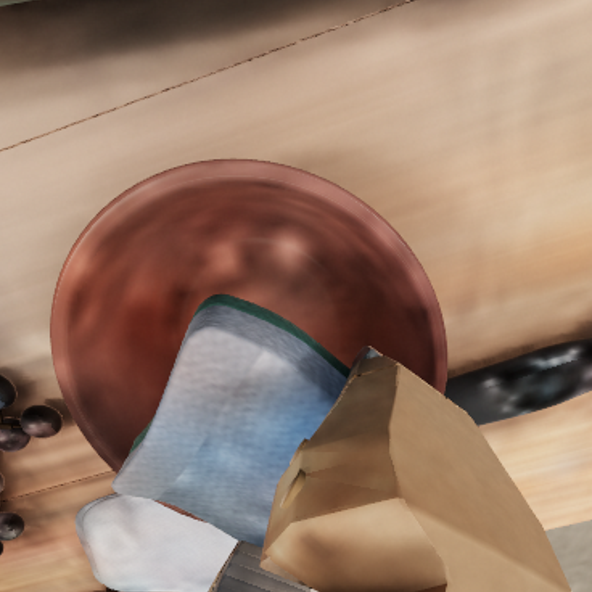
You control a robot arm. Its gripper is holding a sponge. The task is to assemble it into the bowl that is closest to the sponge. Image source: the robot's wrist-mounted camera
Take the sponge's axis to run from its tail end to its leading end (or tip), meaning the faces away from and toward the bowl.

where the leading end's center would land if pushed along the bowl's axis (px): x=318, y=420
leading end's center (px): x=319, y=441

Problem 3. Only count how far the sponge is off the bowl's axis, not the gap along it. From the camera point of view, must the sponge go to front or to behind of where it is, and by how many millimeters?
To front, 11 mm

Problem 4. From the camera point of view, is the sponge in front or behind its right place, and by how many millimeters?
Behind, 11 mm

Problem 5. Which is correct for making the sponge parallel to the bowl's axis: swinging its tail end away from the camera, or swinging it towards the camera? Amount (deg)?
towards, 1 deg

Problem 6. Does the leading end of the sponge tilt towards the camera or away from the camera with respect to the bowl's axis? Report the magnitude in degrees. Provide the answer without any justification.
towards, 1 deg
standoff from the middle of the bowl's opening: 15 mm

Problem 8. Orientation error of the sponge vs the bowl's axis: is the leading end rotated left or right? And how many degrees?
left, 2 deg
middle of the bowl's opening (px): x=258, y=394
